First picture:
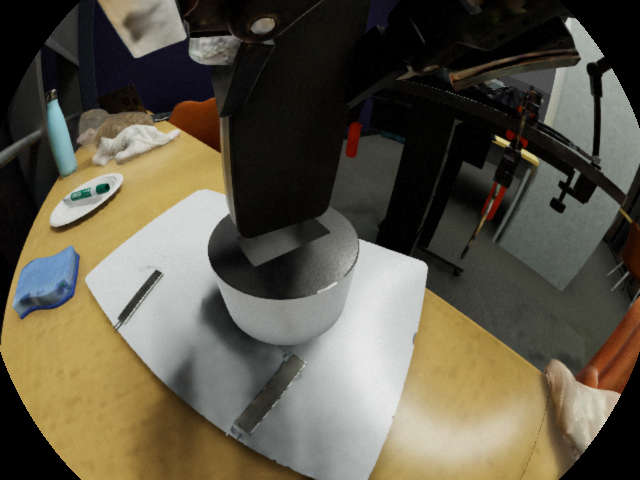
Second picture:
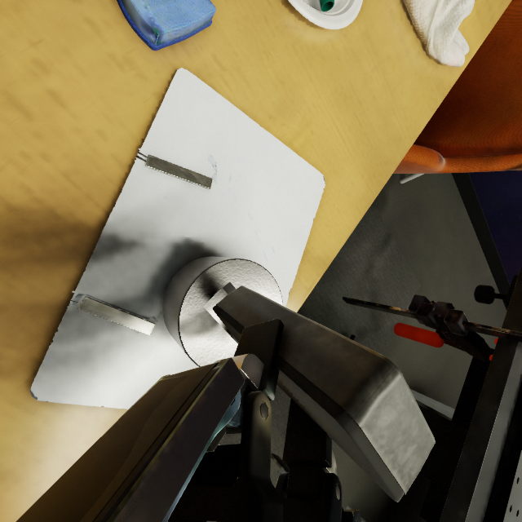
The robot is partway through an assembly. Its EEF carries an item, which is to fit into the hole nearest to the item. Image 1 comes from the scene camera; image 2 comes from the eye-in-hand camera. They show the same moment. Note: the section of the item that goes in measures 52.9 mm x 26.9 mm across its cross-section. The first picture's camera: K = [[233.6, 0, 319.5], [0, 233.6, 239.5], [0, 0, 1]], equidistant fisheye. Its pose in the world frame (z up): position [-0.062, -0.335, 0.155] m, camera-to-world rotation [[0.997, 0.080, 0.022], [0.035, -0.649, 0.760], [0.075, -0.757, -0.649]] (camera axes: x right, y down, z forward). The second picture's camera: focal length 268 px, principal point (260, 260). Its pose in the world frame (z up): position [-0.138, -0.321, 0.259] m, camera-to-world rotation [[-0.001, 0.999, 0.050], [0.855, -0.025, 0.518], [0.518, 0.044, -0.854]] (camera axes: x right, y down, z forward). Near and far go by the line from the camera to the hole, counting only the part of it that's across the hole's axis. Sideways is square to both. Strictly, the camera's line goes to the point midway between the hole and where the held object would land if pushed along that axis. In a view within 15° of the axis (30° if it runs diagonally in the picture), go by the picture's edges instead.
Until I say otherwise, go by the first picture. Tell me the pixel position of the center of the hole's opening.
(283, 235)

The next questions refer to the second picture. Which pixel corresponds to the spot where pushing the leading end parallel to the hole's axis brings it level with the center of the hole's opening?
(232, 314)

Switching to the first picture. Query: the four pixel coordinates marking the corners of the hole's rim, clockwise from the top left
(233, 238), (305, 211), (331, 232), (254, 267)

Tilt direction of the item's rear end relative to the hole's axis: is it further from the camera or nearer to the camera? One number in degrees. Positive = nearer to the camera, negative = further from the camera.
4

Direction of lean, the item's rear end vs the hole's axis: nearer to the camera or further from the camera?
Nearer

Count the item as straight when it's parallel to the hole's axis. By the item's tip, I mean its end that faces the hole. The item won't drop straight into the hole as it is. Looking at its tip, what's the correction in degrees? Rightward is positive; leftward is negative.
+3°

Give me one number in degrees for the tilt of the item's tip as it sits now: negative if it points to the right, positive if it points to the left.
+3°

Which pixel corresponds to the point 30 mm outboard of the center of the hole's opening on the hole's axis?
(282, 192)

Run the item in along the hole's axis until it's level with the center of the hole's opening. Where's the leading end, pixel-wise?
(278, 239)

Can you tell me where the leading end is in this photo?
(277, 213)

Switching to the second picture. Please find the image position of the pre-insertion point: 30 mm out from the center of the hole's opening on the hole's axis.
(255, 325)

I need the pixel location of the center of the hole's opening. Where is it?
(236, 316)

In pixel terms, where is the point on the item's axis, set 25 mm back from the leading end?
(257, 331)

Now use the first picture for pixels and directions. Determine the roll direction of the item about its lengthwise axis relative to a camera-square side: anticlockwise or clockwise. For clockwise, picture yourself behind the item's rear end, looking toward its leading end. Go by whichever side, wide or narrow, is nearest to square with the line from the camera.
Anticlockwise

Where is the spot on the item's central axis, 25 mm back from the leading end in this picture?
(278, 173)

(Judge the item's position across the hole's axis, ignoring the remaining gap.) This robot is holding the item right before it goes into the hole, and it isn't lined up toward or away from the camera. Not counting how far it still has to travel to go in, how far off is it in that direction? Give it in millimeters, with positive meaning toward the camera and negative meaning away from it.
+3.7 mm

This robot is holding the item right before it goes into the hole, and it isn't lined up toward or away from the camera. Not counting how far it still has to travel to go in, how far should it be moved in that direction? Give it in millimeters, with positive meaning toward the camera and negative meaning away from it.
-3.7 mm

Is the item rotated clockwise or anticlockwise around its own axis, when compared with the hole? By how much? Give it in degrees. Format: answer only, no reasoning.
4° clockwise

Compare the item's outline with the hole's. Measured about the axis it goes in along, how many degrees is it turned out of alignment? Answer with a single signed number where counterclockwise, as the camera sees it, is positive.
-4 degrees

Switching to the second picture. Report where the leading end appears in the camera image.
(242, 319)

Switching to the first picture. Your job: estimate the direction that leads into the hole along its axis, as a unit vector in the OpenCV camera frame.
[-0.08, 0.76, 0.65]
